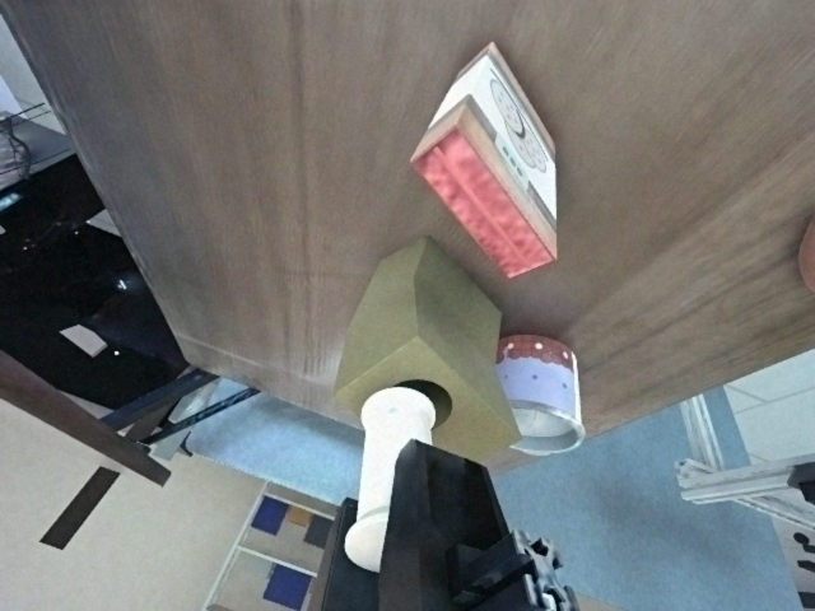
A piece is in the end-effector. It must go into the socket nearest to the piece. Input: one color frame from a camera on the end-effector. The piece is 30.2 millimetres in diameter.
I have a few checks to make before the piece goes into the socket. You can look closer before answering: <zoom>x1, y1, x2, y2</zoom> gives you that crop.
<zoom>320, 330, 500, 510</zoom>
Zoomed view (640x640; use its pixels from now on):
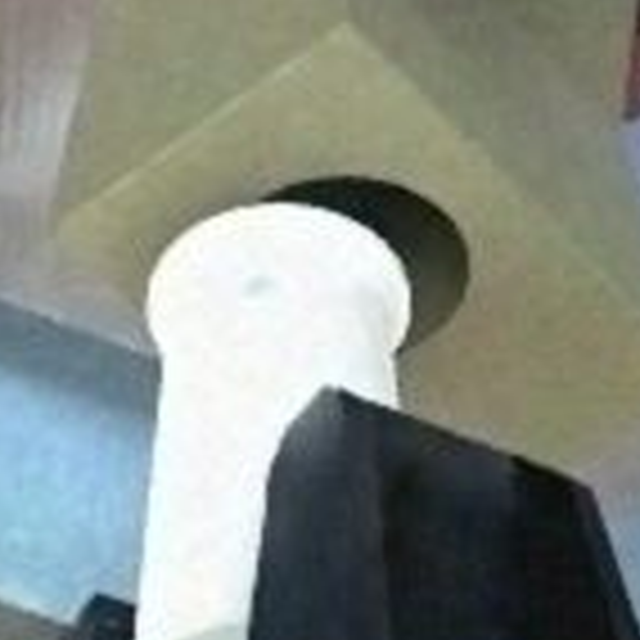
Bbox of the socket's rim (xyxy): [213, 176, 470, 364]
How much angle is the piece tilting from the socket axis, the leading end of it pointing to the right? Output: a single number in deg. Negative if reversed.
0.1
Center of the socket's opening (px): [341, 275]
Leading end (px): [279, 300]
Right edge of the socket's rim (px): [470, 271]
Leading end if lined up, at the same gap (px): [343, 302]
